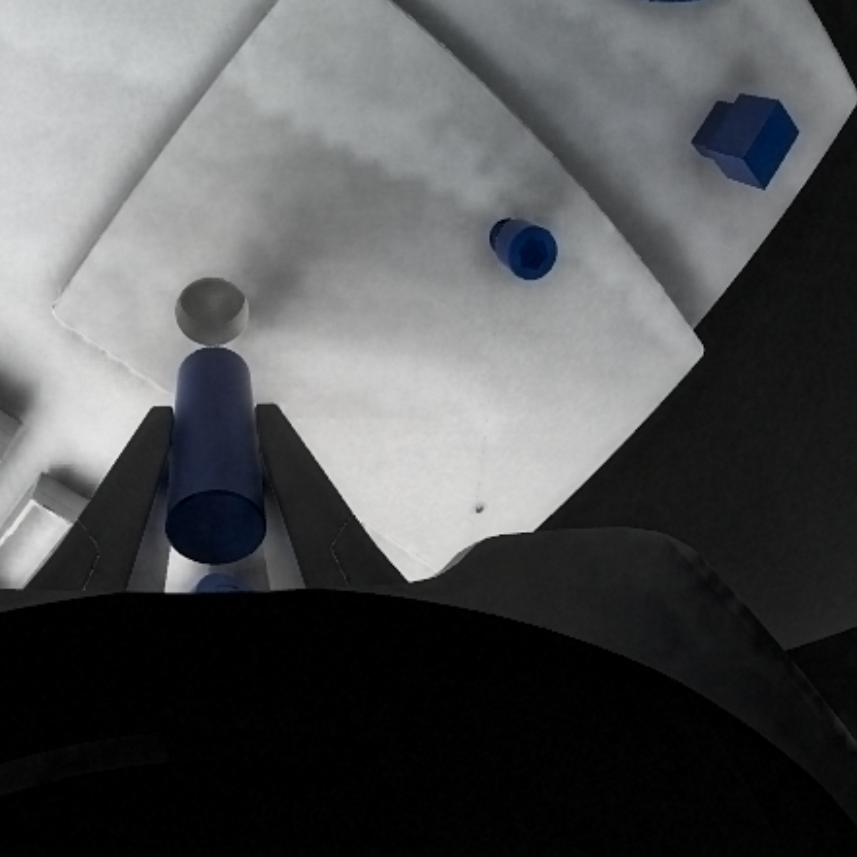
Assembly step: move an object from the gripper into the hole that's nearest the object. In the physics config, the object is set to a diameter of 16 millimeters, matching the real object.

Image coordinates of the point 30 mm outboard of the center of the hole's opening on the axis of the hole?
[212, 364]

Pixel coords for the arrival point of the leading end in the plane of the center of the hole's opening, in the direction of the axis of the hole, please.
[213, 351]

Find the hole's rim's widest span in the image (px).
72 px

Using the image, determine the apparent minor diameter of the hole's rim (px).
67 px

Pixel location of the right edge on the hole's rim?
[248, 312]

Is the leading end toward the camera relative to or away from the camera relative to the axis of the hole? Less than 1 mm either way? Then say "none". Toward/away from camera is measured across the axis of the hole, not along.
away

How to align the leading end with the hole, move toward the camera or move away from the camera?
toward

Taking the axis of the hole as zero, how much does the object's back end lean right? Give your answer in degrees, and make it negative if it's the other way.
0

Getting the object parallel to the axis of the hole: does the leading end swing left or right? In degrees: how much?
0°

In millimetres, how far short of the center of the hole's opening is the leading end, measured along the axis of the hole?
15 mm

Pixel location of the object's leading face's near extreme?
[213, 345]

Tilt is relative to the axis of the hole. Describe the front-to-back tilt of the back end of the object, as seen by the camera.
Leaning away from the camera

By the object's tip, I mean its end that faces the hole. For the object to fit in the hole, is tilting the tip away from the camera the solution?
Yes

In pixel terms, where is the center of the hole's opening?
[212, 312]
